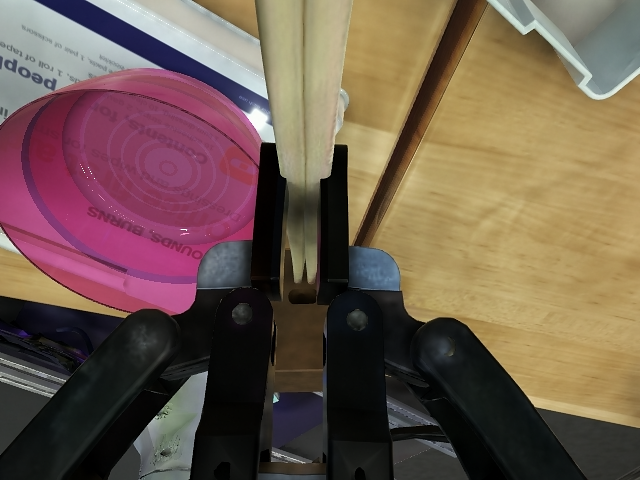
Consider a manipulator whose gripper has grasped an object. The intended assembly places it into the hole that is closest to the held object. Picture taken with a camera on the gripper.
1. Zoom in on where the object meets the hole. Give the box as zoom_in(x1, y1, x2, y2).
zoom_in(250, 230, 360, 340)
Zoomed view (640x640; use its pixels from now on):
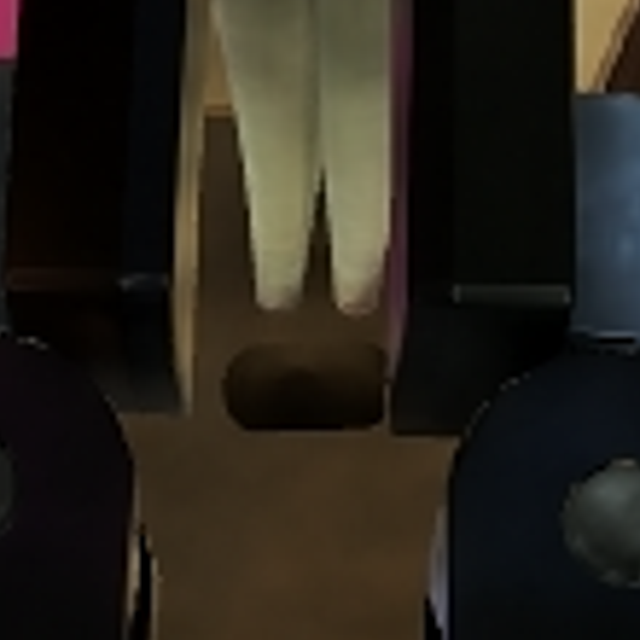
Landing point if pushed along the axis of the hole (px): x=319, y=306
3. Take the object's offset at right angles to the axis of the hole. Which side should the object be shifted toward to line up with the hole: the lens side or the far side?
the lens side
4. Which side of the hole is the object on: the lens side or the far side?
the far side
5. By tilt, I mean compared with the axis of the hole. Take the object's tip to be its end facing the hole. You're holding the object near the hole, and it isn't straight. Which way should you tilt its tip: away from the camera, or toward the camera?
toward
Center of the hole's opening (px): x=309, y=386
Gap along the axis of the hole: 1.6 mm
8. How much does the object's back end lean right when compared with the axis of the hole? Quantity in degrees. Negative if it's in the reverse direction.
+1.8
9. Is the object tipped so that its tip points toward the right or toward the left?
Its tip points toward the left.
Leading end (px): x=317, y=297
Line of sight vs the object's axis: 11.2°
